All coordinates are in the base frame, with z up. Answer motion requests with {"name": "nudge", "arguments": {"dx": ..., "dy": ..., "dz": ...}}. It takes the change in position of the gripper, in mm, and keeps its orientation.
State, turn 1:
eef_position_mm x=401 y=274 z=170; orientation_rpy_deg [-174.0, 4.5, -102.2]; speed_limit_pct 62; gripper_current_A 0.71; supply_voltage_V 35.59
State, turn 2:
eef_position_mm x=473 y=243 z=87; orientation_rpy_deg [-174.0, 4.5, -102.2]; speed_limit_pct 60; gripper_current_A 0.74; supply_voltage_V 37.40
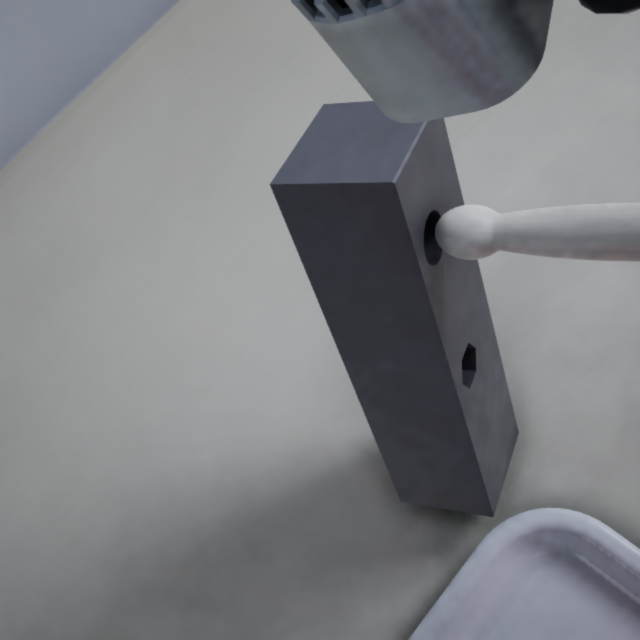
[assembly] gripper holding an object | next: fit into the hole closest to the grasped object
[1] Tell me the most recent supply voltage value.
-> 37.40 V

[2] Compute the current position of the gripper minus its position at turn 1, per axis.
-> x=72 y=-31 z=-83

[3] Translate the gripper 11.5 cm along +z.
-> {"name": "nudge", "arguments": {"dx": 0, "dy": 0, "dz": 115}}
